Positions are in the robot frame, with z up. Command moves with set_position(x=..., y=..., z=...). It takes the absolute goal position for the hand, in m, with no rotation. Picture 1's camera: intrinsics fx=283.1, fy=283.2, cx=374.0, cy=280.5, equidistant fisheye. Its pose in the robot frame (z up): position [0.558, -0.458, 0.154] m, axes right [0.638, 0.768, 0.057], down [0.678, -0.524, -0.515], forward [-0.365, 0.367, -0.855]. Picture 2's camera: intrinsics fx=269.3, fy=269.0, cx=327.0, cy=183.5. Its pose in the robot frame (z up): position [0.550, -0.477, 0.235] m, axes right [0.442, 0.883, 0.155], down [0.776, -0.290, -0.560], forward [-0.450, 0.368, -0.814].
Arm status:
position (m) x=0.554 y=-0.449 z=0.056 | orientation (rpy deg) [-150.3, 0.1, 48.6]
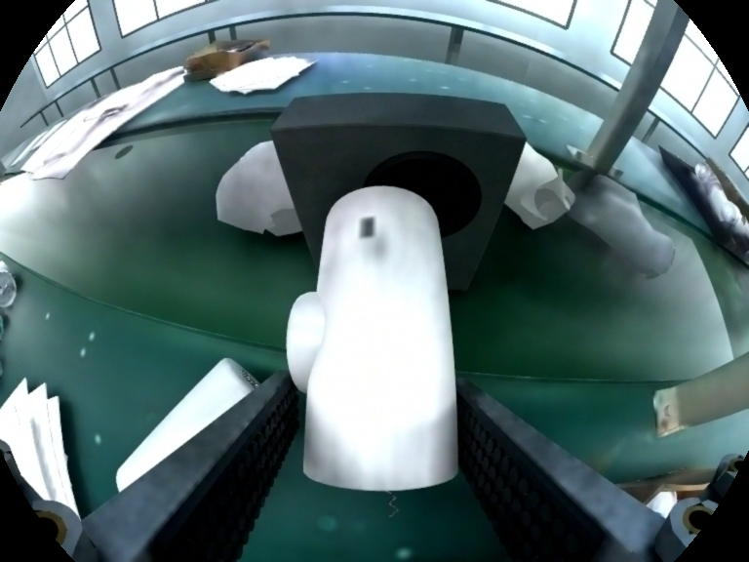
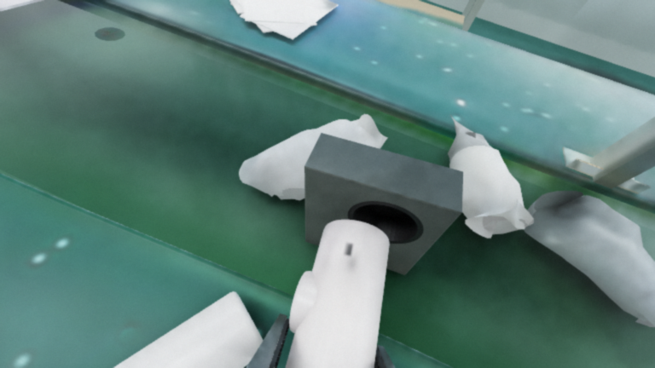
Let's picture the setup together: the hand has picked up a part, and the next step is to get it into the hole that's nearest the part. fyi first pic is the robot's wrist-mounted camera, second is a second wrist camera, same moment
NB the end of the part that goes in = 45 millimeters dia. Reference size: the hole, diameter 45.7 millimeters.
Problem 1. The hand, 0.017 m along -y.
set_position(x=0.554, y=-0.466, z=0.056)

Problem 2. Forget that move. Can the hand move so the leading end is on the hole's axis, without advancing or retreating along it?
set_position(x=0.566, y=-0.437, z=0.058)
